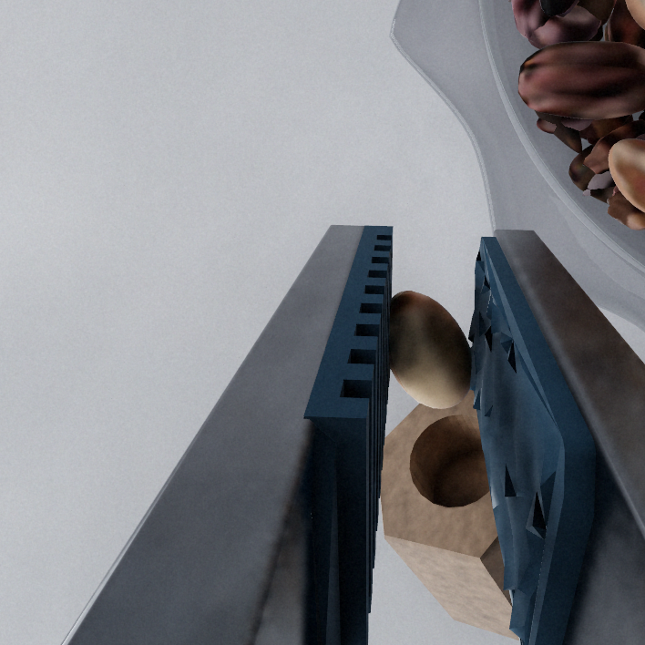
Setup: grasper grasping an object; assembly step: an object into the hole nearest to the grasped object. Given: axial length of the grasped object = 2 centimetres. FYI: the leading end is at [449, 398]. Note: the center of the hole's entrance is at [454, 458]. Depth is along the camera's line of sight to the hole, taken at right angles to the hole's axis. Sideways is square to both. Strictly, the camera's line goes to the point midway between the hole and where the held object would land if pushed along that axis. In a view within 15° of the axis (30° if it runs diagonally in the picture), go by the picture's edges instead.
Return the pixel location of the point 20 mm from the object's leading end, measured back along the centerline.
[402, 296]
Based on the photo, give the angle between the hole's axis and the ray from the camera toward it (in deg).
36°
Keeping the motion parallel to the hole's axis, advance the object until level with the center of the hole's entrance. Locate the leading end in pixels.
[480, 455]
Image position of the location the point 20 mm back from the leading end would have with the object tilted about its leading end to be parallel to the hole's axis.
[400, 309]
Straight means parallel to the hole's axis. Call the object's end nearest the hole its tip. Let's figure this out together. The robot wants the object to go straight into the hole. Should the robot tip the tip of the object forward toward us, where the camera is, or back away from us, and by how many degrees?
Back away from us, 7 degrees.
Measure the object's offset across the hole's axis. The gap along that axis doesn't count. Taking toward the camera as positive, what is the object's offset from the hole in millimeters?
2.4 mm
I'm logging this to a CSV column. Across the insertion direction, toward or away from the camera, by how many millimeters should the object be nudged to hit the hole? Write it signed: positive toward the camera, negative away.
-2.4
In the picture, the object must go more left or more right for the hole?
More left
